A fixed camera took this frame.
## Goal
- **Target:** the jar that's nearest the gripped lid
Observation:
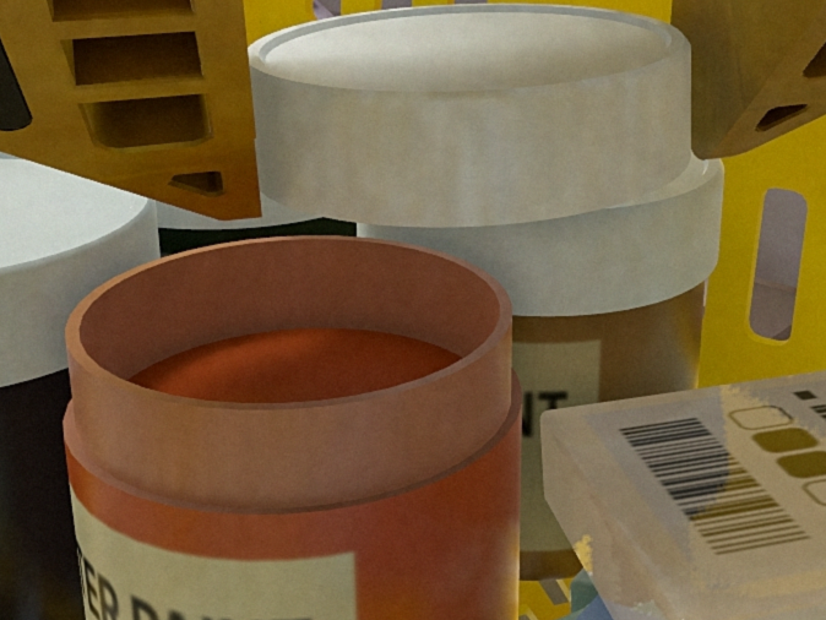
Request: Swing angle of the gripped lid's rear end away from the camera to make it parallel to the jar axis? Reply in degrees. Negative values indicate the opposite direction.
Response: -1

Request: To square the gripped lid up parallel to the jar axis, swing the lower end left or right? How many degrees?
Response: left, 3 degrees

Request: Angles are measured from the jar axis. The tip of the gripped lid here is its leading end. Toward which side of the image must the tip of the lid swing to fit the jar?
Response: Left

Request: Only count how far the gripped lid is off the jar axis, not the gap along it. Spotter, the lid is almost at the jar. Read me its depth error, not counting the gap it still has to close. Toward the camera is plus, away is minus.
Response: -19.7 mm

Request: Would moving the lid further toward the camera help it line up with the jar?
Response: Yes
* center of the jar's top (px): x=296, y=309
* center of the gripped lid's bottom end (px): x=474, y=158
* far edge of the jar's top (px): x=307, y=234
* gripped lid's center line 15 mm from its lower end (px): x=468, y=40
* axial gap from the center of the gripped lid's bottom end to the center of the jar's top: 11.5 mm
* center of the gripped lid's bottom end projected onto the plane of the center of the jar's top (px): x=474, y=244
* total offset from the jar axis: 29.0 mm
